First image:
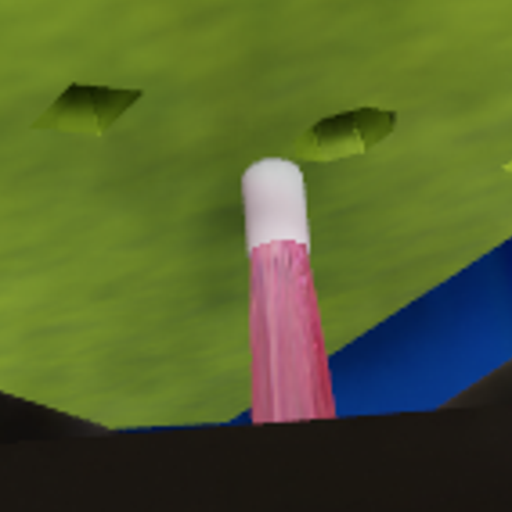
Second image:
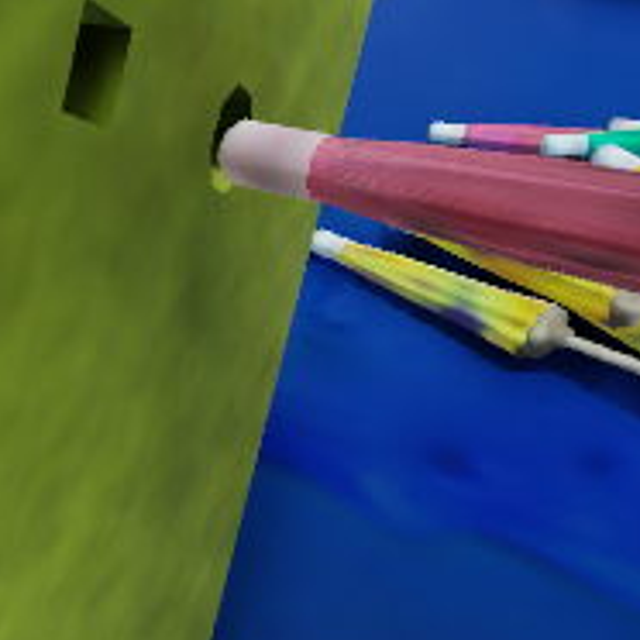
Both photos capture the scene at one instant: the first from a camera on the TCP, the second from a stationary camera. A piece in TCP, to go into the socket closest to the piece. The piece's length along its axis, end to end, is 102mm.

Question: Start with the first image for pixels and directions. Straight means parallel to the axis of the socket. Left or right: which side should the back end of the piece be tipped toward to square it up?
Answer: Right
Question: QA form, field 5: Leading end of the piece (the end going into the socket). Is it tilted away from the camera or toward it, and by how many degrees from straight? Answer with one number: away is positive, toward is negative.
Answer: 7°
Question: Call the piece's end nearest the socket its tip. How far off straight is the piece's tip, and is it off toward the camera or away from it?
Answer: 7°, away from the camera
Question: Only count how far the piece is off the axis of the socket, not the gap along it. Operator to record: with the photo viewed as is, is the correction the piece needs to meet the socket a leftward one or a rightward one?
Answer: Rightward
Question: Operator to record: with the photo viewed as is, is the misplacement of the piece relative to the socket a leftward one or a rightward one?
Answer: Leftward
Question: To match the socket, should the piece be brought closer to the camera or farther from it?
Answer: Farther
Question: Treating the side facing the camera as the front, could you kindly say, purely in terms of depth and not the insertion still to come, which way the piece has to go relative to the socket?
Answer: Toward the back
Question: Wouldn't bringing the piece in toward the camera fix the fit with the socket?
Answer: No
